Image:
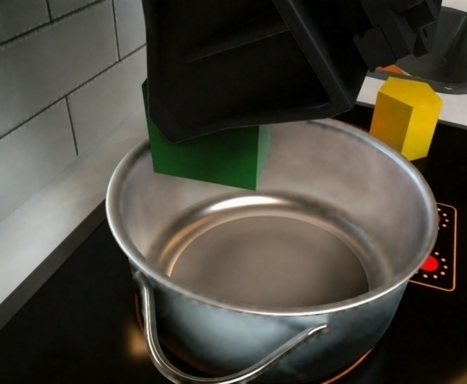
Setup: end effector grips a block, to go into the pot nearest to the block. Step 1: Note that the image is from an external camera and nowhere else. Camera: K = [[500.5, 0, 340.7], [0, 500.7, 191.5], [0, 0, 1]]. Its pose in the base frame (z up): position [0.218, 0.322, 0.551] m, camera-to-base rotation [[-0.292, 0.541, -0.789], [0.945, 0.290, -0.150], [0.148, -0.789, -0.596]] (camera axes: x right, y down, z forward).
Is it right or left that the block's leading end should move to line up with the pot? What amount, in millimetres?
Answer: Right, 25.4 mm
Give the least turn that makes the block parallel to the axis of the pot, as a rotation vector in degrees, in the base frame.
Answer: [3, -7, 0]
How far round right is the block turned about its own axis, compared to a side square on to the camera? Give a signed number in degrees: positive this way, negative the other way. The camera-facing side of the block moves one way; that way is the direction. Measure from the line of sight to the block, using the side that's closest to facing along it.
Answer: -17
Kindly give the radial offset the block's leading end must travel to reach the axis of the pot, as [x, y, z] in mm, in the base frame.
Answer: [-0.2, 27.8, 0.0]
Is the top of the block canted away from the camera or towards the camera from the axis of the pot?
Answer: Towards
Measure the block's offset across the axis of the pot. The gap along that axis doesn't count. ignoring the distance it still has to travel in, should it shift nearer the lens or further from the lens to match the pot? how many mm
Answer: nearer the lens, 11.1 mm
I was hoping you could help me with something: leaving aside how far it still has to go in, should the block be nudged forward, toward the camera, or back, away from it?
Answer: forward
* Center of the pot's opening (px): (281, 185)
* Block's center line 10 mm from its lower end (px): (214, 138)
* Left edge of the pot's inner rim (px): (119, 178)
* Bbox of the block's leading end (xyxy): [153, 128, 270, 190]
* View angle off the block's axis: 49 degrees
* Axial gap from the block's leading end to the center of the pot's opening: 3.4 mm
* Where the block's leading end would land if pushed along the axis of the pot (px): (215, 165)
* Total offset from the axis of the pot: 27.8 mm
